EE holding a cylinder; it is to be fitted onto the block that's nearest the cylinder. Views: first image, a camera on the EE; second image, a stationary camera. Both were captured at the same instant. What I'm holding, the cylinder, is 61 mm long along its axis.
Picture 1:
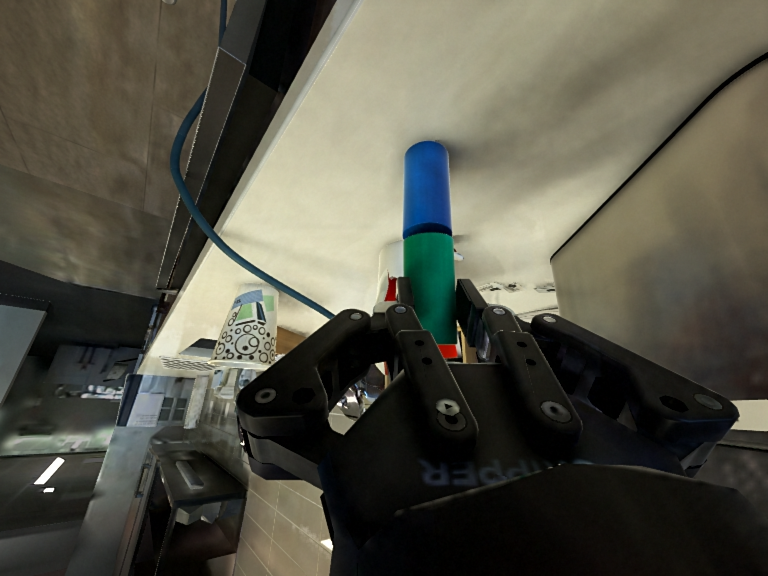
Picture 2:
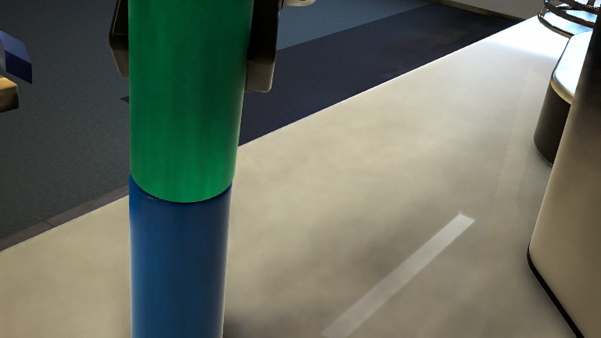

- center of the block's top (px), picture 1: (427,236)
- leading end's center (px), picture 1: (427,241)
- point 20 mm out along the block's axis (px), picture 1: (427,266)
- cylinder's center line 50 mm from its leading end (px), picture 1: (430,325)
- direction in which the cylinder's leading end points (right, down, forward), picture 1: [0.00, -0.98, 0.18]
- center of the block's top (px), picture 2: (181,177)
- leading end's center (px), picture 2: (183,169)
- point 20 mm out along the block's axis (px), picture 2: (183,113)
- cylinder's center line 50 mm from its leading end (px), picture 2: (191,9)
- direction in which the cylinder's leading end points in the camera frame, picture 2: [-0.14, 0.78, 0.61]
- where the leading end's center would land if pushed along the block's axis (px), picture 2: (183,177)
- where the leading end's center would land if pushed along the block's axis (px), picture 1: (427,236)
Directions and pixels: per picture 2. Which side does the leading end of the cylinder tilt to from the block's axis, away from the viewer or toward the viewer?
away
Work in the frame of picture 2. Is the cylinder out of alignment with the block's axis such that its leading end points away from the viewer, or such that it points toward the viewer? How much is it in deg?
away, 11°
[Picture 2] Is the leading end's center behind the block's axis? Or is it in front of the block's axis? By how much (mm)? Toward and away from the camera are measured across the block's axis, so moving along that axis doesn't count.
in front, 0.4 mm
